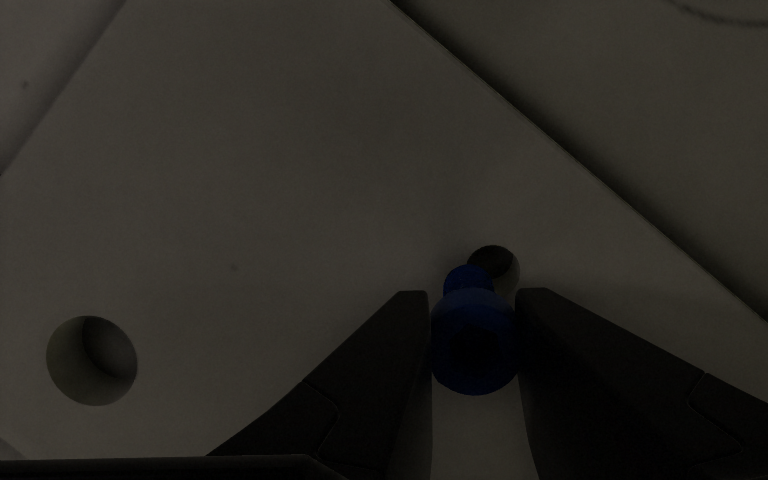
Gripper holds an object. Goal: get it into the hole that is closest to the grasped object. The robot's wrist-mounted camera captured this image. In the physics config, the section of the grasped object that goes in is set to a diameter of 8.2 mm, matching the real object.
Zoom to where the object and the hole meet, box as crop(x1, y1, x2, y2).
crop(340, 160, 530, 350)
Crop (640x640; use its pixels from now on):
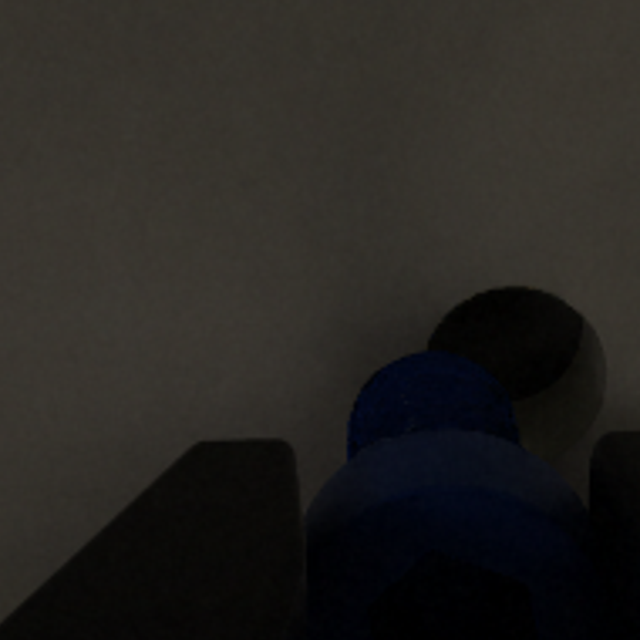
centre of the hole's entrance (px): [513, 376]
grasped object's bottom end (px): [431, 427]
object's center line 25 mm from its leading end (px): [449, 615]
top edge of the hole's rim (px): [516, 287]
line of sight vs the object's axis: 18°
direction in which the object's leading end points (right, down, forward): [0.08, -0.24, 0.97]
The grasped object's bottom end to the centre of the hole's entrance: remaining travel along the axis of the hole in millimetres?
Can't tell exactly from nearly end-on: probably 0 to 8 mm. A look from the side would help.
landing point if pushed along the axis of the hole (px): [431, 418]
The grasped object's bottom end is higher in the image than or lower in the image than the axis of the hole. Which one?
lower
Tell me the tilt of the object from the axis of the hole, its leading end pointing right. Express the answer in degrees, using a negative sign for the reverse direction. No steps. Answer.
0
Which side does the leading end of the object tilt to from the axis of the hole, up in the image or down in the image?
up
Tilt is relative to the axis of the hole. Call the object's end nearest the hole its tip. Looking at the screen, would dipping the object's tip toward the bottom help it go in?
Yes
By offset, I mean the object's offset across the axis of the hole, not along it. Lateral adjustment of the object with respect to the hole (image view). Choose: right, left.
Right
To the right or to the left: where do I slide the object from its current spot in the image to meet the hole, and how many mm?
To the right, 4.1 mm
